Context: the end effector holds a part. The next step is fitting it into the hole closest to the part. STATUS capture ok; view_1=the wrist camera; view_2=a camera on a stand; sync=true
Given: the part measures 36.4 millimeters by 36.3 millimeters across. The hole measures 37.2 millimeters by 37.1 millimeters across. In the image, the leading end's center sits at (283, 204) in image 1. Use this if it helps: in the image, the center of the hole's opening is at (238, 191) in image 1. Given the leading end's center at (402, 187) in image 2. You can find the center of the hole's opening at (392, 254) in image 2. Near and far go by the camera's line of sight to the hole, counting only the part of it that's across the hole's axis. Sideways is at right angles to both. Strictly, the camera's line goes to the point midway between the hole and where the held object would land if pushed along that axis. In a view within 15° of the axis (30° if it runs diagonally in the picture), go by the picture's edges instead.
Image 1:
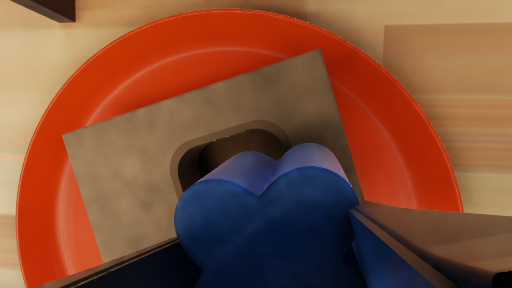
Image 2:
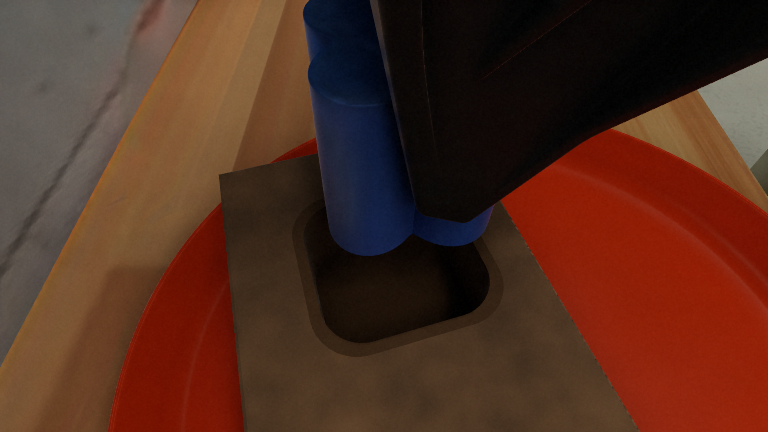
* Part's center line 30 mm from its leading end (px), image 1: (274, 244)
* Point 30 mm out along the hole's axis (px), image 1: (214, 219)
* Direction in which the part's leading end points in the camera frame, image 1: [0.15, -0.11, 0.98]
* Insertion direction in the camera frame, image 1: [0.15, -0.08, 0.99]
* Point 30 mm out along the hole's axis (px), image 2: (392, 158)
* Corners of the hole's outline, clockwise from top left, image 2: (297, 212), (440, 178), (504, 303), (330, 354)
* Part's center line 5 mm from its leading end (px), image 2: (403, 173)
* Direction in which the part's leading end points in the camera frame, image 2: [-0.01, 0.61, 0.79]
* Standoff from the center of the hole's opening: 5.4 mm
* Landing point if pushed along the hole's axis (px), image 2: (401, 202)
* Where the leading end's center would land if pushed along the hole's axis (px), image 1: (284, 200)
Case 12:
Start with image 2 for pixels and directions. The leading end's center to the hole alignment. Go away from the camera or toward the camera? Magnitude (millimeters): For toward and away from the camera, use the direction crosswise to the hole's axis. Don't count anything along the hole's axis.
Toward, 15.2 mm
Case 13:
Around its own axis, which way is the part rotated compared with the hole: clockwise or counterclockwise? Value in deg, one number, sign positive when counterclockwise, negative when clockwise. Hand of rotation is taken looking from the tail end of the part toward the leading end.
-9
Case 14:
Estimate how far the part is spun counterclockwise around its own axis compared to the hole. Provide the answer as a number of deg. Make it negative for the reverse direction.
-9
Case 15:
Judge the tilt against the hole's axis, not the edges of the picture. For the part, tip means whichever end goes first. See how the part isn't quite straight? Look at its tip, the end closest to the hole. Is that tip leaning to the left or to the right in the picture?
Left
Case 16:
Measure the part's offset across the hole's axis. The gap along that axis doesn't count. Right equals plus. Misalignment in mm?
2.1 mm
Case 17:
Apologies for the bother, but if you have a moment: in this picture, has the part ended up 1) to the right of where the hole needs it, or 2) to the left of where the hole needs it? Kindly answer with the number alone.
1
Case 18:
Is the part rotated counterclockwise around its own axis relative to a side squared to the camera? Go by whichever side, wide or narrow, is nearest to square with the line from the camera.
Yes
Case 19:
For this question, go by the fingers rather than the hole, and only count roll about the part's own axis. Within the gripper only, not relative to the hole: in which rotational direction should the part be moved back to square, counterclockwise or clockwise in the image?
Counterclockwise
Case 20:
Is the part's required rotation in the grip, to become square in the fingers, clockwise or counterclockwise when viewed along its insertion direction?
Counterclockwise
